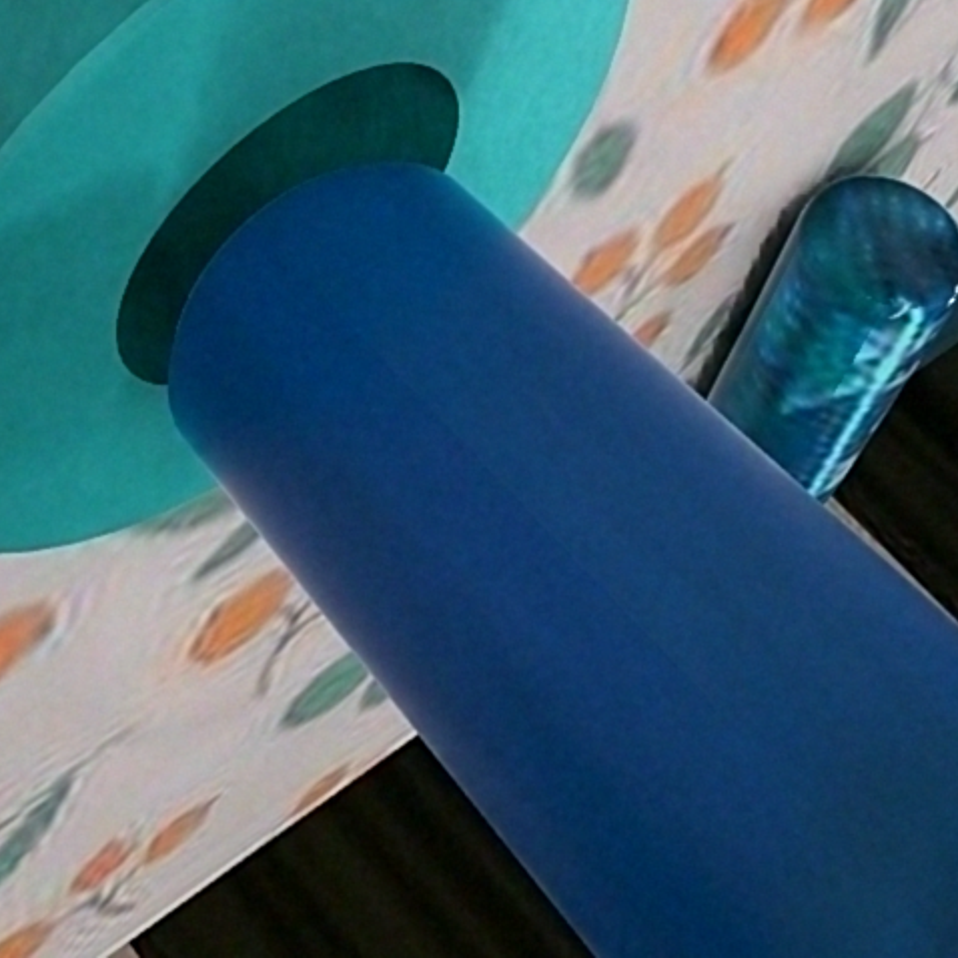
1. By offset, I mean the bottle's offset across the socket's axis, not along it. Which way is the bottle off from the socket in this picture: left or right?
left
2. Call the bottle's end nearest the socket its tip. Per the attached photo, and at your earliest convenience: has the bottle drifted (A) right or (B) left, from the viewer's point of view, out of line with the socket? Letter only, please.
B
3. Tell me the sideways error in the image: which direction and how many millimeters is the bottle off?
Left, 3.2 mm
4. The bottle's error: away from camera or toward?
Away from the camera.
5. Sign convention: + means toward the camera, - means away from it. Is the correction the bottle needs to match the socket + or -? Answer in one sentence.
The correction is +.
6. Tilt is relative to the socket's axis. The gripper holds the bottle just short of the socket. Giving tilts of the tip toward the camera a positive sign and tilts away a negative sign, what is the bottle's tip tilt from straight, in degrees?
-15.8°
